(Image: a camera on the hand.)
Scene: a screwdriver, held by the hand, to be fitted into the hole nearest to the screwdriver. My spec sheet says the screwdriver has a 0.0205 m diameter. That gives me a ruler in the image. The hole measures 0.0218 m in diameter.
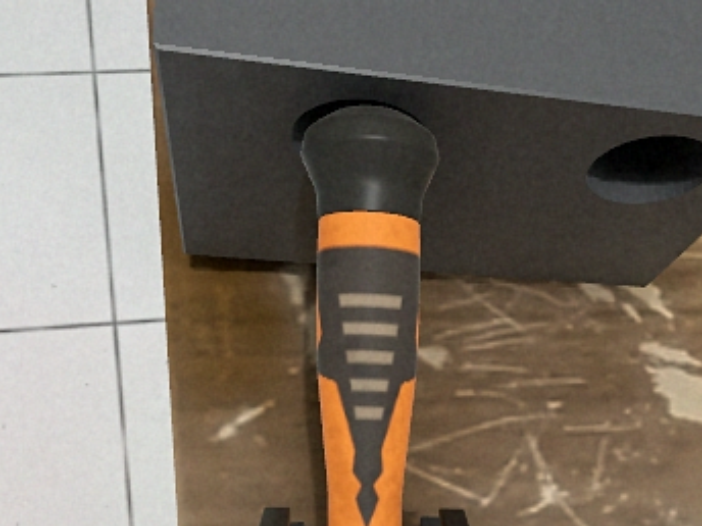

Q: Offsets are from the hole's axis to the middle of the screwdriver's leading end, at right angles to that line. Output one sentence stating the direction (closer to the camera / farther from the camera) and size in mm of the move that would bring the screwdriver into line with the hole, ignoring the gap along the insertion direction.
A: Move it 9 mm farther from the camera.

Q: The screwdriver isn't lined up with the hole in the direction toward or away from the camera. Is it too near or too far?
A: Too near

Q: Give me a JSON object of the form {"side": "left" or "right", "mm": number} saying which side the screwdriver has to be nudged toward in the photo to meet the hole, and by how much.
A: {"side": "left", "mm": 2}

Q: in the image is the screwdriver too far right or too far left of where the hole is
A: too far right

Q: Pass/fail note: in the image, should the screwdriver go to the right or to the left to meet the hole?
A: To the left

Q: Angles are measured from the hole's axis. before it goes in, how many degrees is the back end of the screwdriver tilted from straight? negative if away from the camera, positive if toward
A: -15°

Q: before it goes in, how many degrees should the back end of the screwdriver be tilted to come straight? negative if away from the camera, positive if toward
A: +15°

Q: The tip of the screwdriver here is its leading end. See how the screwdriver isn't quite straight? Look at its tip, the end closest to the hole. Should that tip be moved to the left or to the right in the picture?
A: Left

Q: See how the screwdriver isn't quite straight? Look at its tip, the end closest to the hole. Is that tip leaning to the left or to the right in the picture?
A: Right
